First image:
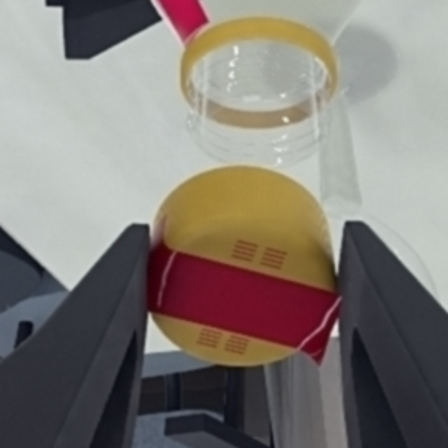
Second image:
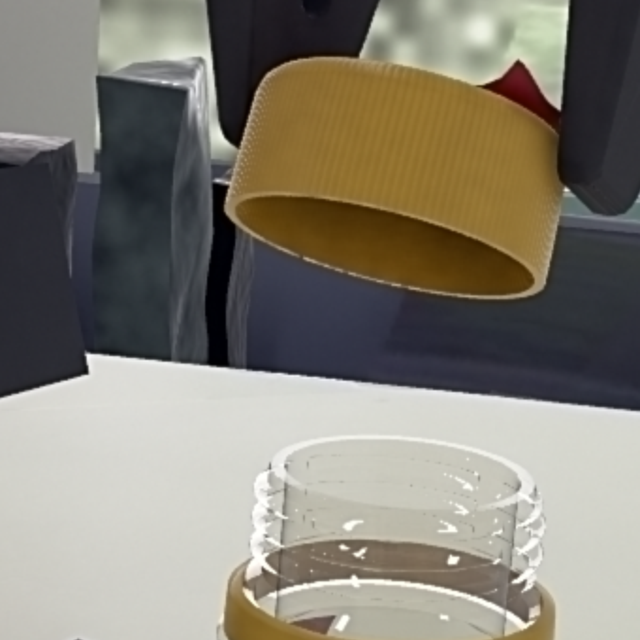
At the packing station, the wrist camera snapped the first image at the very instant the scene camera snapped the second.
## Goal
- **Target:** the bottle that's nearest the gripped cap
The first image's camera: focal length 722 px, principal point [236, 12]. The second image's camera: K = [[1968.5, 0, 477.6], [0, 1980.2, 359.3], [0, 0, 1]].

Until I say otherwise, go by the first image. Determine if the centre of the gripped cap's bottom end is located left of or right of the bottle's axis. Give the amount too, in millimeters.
3.3 mm left
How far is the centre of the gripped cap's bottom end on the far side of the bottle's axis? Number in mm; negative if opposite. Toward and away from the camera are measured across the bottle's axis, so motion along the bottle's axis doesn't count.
0.2
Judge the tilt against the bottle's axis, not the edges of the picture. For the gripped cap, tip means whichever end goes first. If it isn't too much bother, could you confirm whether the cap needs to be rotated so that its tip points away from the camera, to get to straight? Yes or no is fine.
No
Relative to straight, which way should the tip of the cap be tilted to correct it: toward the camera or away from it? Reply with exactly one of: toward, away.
toward
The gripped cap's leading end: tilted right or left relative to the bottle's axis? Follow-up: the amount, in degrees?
0.8° left
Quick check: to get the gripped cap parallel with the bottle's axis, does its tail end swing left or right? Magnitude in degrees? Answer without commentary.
0.8° left
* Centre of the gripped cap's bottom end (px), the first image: [240, 241]
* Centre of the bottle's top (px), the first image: [260, 136]
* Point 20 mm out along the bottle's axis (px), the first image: [260, 239]
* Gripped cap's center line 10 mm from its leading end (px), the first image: [240, 285]
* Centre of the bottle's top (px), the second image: [403, 470]
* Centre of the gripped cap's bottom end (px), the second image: [384, 248]
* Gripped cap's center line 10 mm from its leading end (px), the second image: [410, 144]
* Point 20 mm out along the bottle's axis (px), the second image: [419, 256]
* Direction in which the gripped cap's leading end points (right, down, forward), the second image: [-0.22, 0.96, -0.18]
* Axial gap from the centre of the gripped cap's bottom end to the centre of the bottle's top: 20.4 mm
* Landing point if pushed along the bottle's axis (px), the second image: [369, 465]
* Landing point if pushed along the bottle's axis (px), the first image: [242, 137]
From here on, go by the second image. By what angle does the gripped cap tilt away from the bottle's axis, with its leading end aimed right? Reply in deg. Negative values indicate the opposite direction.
-9.2
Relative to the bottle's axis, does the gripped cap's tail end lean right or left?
Right
